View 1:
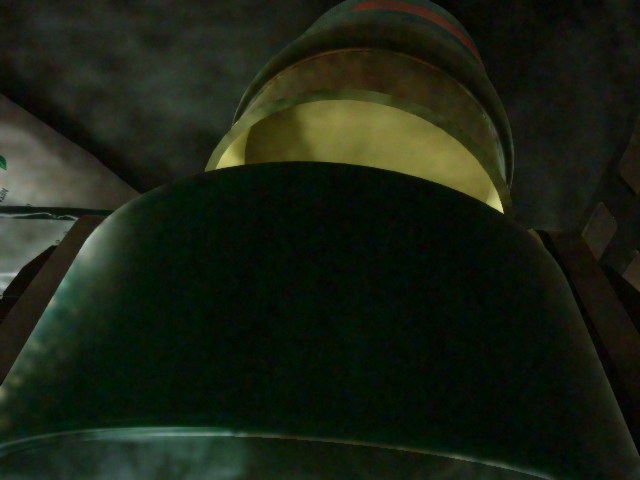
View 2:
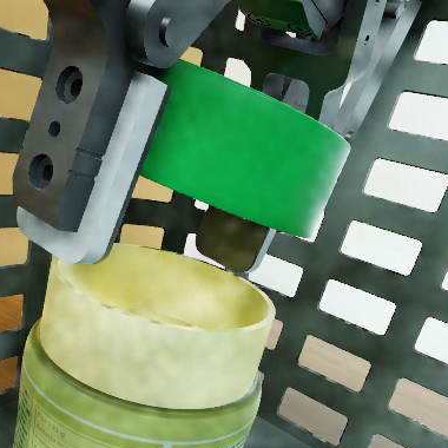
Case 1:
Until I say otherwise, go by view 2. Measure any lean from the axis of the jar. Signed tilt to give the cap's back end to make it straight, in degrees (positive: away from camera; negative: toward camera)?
-4°

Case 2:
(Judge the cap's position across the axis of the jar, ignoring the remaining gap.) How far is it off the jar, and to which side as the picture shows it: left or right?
0.7 mm to the left

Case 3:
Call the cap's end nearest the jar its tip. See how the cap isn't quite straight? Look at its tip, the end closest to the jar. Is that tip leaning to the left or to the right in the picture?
Left

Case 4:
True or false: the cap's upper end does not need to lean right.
true

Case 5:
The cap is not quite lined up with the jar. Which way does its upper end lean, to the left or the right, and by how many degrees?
To the right, 9°
